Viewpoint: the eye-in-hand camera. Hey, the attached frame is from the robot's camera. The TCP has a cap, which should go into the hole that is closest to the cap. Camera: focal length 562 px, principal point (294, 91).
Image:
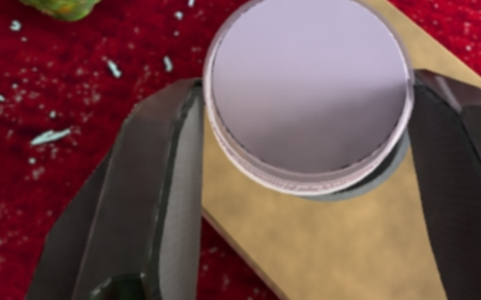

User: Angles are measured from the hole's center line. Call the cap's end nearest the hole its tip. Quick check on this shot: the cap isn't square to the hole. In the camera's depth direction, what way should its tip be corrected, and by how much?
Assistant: Toward the camera, 3.1°
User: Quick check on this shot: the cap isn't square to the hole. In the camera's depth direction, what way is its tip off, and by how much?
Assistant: Away from the camera, 3.1°
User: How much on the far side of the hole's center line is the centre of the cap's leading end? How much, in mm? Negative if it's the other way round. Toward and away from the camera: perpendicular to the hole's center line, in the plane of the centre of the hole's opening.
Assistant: -9.2
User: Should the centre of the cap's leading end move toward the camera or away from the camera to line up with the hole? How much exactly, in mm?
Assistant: 9.2 mm away
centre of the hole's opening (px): (324, 113)
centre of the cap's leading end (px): (305, 100)
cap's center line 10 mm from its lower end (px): (308, 83)
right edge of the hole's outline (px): (405, 126)
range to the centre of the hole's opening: 14.2 cm
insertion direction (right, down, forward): [-0.03, 0.39, 0.92]
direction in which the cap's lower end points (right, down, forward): [-0.04, 0.34, 0.94]
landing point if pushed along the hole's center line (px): (300, 144)
